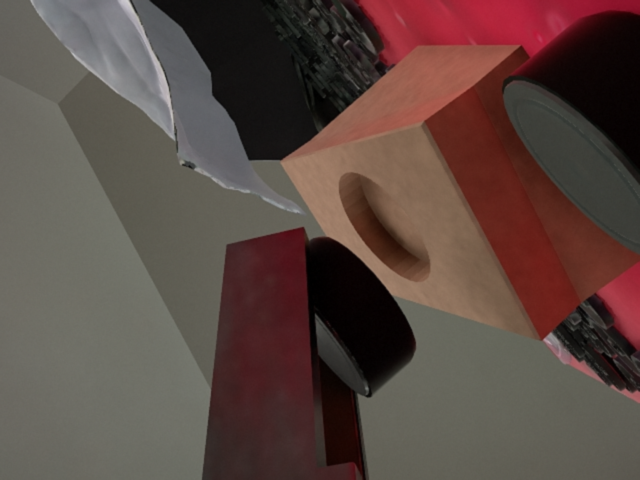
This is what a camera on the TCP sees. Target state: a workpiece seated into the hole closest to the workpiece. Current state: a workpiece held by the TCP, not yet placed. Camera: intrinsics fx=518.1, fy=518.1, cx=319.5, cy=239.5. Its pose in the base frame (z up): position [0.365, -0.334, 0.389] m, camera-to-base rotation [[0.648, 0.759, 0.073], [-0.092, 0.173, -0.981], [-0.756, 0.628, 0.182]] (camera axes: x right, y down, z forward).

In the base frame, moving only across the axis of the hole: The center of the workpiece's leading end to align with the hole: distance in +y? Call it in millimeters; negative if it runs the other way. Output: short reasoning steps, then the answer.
Move down in the image ≈ -10.3 mm, along [0.99, 0.17, 0.01]
Move away from the camera ≈ 22.1 mm, along [0.15, -0.88, 0.45]
y: -10.3 × 0.17 + 22.1 × -0.88 = -21.2 mm
Answer: -21.2
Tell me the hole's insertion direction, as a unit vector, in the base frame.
[0.08, -0.44, -0.89]
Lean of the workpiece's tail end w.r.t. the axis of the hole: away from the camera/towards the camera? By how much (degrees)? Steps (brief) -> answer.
Leading end at [363, 296]
10 mm back along its center line: [329, 323]
If it were straight, that would be at [329, 323]
The difference has a component of 0.0 px away from the camera
At about 0.9 px/mm, that's 0.0 / 0.9 = 0.0 mm
Its tail end leans asin(0.0 / 10) = 0° that way
Answer: 0 degrees
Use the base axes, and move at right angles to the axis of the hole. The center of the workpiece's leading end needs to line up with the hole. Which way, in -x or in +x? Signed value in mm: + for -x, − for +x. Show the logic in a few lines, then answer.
Move down in the image ≈ -10.3 mm, along [0.99, 0.17, 0.01]
Move away from the camera ≈ 22.1 mm, along [0.15, -0.88, 0.45]
x: -10.3 × 0.99 + 22.1 × 0.15 = -6.9 mm
Answer: 6.9
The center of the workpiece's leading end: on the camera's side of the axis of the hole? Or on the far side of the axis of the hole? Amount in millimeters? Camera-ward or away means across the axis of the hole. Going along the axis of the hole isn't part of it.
camera's side, 22.1 mm
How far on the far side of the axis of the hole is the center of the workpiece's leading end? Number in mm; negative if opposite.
-22.1
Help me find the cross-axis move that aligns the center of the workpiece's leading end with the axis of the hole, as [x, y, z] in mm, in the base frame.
[-6.9, -21.2, 9.8]
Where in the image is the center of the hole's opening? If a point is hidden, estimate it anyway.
[381, 228]
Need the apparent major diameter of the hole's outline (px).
134 px
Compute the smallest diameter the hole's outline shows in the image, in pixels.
51 px
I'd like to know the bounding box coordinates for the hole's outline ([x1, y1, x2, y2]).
[338, 172, 430, 282]
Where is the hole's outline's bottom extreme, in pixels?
[424, 281]
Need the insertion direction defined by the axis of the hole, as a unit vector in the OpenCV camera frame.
[0.77, -0.58, 0.27]
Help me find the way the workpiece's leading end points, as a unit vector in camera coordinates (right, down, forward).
[0.77, -0.58, 0.27]
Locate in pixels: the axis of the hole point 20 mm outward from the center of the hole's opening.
[327, 271]
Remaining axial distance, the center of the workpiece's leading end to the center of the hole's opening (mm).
22.5 mm
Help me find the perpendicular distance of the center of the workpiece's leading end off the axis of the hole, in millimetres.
24.4 mm
